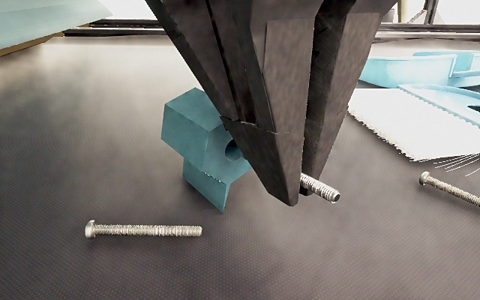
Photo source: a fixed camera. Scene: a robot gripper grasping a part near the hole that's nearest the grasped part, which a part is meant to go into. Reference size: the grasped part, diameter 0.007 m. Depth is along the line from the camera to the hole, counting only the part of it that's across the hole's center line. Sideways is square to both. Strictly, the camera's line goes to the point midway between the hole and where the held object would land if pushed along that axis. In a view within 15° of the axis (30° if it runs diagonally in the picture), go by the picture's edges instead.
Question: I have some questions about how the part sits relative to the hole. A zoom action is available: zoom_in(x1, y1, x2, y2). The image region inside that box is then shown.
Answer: zoom_in(190, 80, 290, 180)
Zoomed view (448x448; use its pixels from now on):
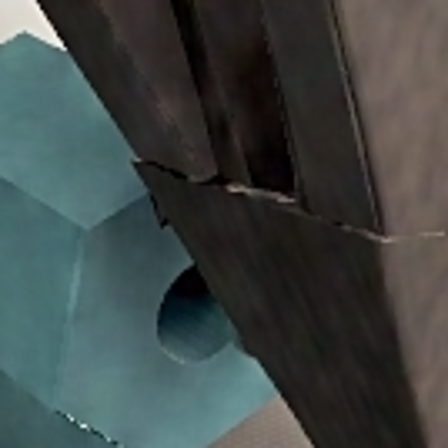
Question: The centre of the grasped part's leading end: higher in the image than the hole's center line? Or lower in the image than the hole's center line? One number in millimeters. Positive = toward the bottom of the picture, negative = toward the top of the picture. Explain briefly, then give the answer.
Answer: Leading end at (251, 311), hole at (203, 311)
Gap along the axis ≈ 5.0 mm
Pushed straight in, it lands at (215, 290)
Its miss has a component of 24.2 px toward the top of the picture
Scale that way ≈ 11.31 px/mm
Offset = 24.2 / 11.31 = 2.1 mm
Answer: -2.1
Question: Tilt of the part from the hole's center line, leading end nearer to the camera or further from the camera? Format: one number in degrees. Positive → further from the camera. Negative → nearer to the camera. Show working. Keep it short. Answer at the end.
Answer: If it were straight, the part would be seen about 46° from end-on
It's seen about 44° from end-on
Its tail end leans 46 - 44 = 2° nearer to the camera, so its leading end points further from the camera
Answer: 2
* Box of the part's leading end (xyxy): [218, 272, 282, 349]
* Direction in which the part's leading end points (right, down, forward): [-0.60, -0.33, 0.73]
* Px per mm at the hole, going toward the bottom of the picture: 11.3
